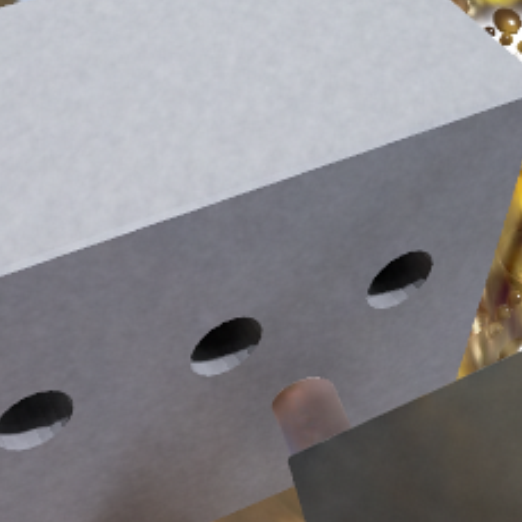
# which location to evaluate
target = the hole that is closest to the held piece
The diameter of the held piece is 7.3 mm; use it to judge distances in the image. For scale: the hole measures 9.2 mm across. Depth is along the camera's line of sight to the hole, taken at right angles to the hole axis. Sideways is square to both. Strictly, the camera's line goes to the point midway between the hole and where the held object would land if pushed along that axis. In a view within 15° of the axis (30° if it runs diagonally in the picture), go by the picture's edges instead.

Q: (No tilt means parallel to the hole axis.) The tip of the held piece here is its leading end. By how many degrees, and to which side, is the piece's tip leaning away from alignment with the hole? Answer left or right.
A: 11.8 degrees, right

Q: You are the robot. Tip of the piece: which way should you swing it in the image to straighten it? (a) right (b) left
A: b

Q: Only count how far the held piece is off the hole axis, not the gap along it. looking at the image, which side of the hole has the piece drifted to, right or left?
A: right

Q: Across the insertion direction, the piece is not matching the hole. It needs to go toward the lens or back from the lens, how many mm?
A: Toward the lens, 3.2 mm.
